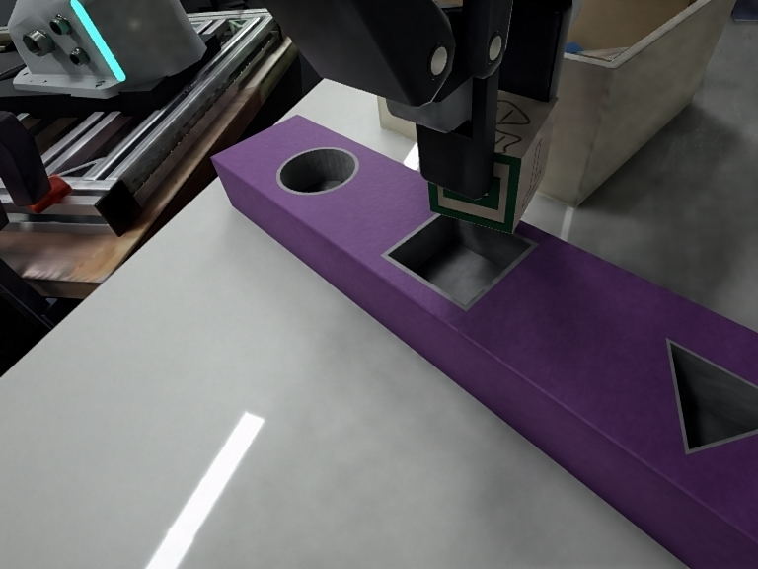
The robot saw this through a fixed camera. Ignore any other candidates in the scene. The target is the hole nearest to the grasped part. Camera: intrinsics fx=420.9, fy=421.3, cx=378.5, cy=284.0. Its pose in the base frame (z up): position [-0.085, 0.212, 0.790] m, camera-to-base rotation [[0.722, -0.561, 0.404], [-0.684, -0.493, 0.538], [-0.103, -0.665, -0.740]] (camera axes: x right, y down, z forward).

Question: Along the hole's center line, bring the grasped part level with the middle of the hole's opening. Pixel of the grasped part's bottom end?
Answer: (484, 218)

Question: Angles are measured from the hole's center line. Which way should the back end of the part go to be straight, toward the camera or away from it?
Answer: Away from the camera, by 5.2°.

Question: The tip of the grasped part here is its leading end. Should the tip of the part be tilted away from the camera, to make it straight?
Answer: No

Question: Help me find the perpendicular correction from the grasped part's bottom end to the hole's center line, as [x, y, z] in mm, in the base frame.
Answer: [-18.9, -3.3, 0.0]

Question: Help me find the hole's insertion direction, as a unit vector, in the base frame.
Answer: [0.00, 0.00, -1.00]

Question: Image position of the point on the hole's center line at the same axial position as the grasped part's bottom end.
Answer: (459, 225)

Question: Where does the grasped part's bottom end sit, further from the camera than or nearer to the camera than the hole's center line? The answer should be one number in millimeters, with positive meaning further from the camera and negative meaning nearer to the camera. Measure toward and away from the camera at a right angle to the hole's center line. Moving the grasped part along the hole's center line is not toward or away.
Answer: +17

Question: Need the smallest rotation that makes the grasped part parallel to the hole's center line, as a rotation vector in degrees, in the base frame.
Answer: [-1, 6, 0]

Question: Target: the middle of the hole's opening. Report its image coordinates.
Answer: (458, 249)

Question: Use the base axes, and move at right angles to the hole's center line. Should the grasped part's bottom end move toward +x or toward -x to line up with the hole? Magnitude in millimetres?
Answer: -x, 19 mm

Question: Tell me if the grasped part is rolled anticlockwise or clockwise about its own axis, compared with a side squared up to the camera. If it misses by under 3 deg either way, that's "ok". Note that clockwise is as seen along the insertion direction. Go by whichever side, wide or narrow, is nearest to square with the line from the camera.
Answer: clockwise

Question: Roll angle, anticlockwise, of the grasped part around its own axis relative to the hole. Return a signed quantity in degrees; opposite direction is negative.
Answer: +14.8

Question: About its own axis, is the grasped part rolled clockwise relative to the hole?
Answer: no

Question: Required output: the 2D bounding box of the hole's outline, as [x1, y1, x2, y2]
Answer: [387, 205, 531, 305]

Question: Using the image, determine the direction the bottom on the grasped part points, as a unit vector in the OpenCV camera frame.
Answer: [0.16, 0.60, 0.79]

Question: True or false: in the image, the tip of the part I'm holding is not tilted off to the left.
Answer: True

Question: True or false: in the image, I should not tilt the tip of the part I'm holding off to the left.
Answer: False

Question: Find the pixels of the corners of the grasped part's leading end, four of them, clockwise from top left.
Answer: (466, 159), (544, 176), (512, 235), (430, 211)
